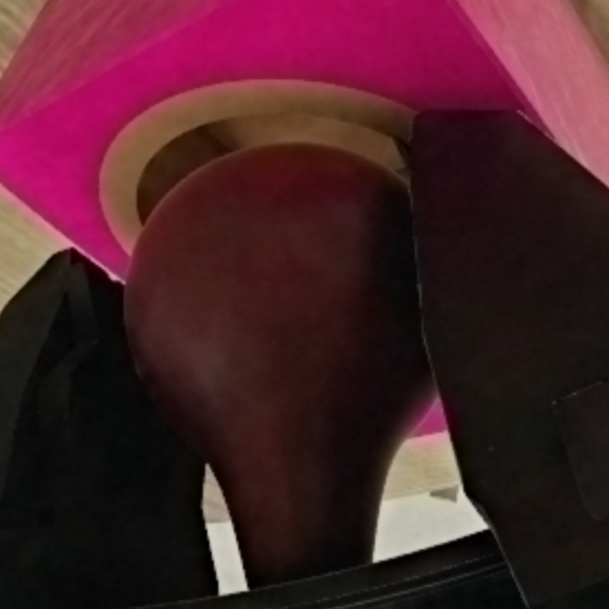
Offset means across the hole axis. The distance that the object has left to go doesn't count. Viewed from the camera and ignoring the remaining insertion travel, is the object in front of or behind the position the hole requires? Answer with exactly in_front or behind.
in_front

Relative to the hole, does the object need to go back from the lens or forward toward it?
Back from the lens, 3.2 mm.

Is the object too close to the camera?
Yes.

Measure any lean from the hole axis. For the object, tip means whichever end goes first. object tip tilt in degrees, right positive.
-8

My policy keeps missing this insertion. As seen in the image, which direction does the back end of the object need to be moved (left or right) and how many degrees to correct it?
Left, 8 degrees

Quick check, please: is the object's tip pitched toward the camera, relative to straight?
No

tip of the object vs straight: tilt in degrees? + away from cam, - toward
+12°

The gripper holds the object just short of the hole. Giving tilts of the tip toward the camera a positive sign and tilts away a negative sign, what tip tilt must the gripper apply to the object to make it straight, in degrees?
+12°

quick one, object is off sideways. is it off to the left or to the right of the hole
to the left
